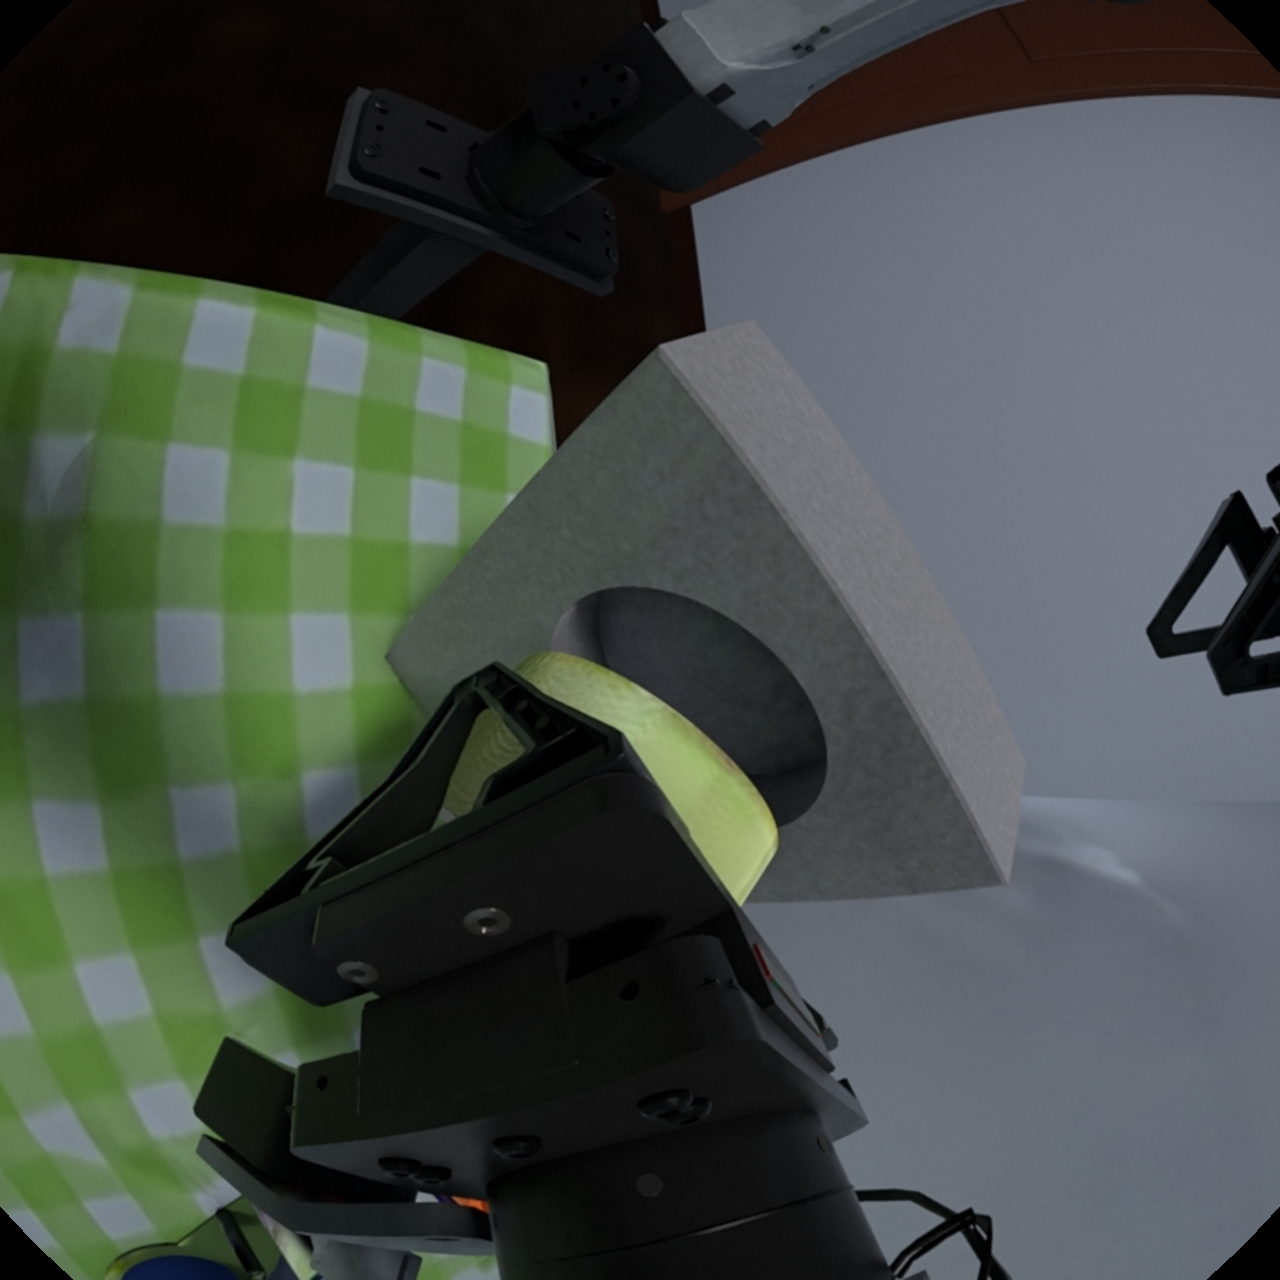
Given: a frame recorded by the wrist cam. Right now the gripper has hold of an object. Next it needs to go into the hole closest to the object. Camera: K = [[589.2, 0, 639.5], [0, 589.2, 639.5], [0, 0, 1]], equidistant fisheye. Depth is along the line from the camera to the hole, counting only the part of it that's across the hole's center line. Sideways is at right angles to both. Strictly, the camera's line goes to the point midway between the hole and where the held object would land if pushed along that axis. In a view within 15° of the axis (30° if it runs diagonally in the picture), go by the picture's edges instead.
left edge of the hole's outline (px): [554, 631]
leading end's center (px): [639, 767]

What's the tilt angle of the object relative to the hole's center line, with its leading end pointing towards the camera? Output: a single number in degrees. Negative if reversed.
13

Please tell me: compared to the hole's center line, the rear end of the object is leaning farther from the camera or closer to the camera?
farther

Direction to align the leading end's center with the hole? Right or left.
right

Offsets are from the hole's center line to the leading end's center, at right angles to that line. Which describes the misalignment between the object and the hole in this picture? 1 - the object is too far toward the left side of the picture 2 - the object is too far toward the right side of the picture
1
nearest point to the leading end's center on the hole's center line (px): [648, 761]
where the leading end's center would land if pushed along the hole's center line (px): [667, 732]

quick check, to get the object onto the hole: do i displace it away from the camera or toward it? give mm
toward the camera, 4.8 mm
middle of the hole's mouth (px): [675, 725]
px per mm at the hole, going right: 3.7
